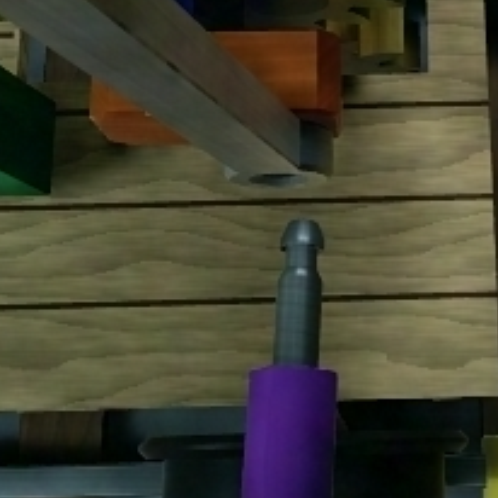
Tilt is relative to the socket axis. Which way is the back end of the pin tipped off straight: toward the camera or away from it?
The back end is tipped toward the camera.
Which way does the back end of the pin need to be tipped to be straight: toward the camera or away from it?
The back end needs to be tipped away from the camera.
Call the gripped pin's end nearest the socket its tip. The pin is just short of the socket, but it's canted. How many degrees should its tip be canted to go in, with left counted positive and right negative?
+3°
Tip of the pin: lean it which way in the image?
Left
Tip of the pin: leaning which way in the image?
Right
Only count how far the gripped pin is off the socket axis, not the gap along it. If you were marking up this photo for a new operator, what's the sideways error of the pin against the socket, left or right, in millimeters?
Right, 3 mm
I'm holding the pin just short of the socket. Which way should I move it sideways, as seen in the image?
Left.
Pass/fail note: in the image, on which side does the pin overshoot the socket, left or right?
Right
